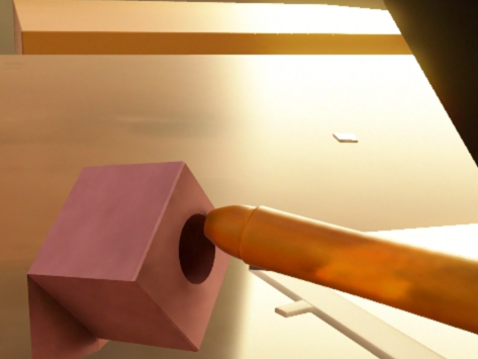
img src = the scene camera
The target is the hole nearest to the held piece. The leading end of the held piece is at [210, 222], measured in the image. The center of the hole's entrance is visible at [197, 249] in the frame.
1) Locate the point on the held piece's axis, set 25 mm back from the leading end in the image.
[310, 250]

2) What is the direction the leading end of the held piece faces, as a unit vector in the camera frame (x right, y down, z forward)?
[-0.85, -0.23, 0.47]

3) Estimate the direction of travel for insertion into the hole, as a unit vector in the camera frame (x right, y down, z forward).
[-0.84, 0.01, 0.55]

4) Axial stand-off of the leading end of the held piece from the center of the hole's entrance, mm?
1.5 mm

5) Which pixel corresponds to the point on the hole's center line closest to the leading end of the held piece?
[203, 249]

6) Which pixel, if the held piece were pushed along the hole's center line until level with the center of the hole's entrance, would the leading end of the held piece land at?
[204, 222]

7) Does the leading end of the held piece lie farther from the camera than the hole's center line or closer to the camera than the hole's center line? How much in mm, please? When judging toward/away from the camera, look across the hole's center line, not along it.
2.8 mm farther

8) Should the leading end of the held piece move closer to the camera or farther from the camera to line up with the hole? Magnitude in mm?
2.8 mm closer

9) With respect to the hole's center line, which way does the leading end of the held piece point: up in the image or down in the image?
Up

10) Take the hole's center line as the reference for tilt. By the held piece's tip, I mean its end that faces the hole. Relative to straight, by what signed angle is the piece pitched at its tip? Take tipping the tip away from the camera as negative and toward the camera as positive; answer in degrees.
+5.0°

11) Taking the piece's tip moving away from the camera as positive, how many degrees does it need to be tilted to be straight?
5.0°

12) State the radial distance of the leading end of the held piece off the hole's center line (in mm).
6.8
